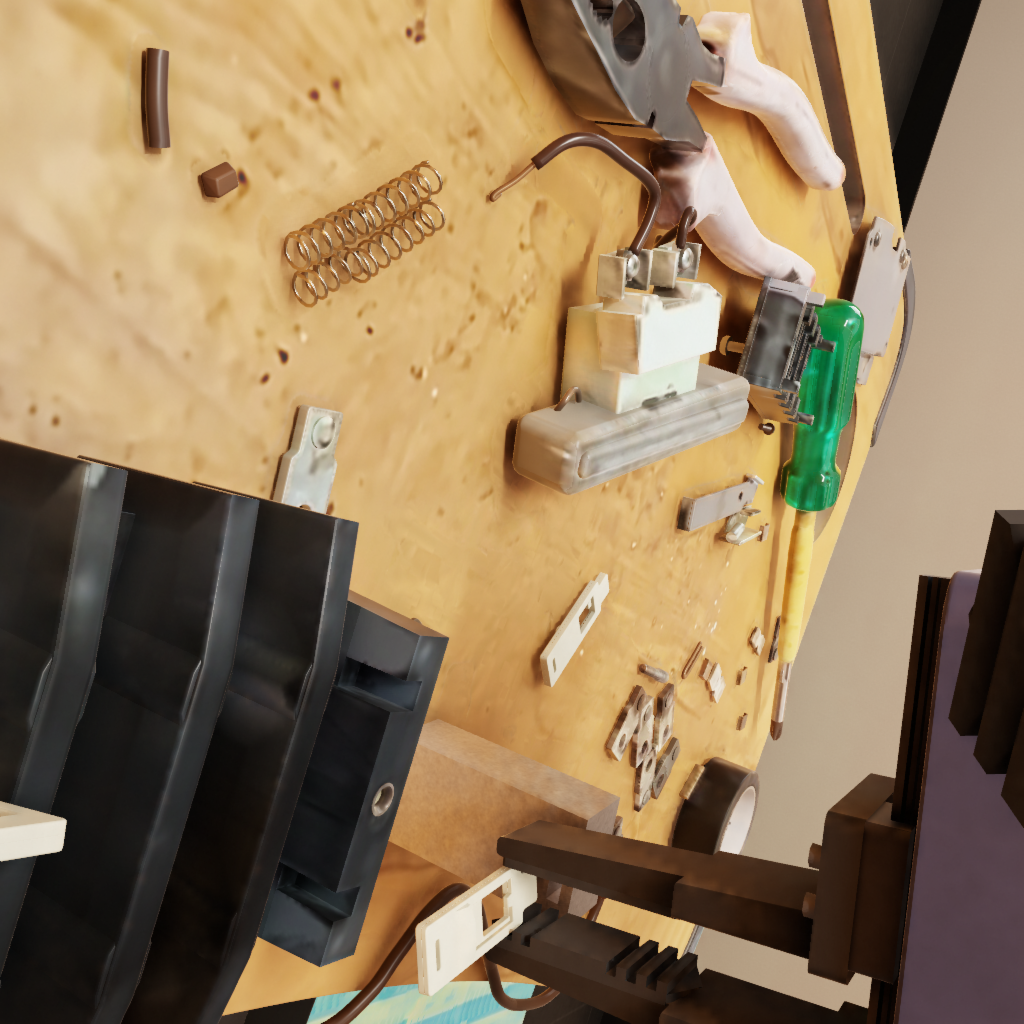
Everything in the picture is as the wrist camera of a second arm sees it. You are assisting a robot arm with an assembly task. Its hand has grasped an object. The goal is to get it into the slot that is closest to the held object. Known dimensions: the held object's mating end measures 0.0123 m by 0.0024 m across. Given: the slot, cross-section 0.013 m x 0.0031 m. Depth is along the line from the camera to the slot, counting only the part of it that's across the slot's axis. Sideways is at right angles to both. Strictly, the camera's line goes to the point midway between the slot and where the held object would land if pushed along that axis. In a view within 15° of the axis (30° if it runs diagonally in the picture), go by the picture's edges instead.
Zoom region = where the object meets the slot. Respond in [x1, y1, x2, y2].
[410, 794, 640, 1024]
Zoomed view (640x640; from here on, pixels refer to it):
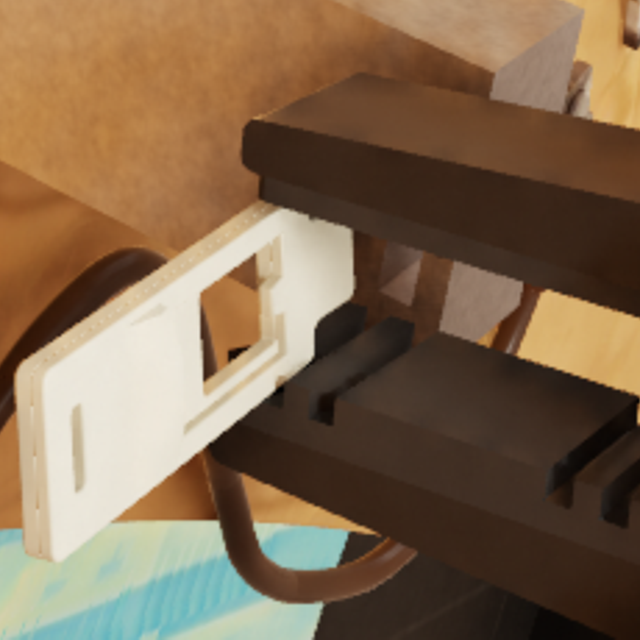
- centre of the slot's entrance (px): (410, 222)
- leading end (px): (339, 241)
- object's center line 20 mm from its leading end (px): (196, 347)
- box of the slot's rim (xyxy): [376, 137, 444, 307]
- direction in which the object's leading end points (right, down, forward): [0.50, -0.06, 0.86]
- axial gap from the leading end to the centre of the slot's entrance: 11.3 mm
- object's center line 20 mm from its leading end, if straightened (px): (192, 347)
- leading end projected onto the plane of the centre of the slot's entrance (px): (412, 188)
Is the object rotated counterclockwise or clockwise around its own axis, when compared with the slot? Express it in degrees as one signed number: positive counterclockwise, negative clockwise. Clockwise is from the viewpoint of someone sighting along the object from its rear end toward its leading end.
16
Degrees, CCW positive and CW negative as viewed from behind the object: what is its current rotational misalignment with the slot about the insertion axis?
16°
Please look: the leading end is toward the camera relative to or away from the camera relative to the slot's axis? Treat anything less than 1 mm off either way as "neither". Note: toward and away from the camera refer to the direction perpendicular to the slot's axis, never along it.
toward
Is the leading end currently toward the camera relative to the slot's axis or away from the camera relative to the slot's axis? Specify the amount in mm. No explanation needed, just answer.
1.9 mm toward
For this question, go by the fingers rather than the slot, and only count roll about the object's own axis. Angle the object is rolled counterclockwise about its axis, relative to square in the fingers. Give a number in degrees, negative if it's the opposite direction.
7
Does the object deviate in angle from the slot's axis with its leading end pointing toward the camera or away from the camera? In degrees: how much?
1° away
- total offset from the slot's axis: 2.7 mm
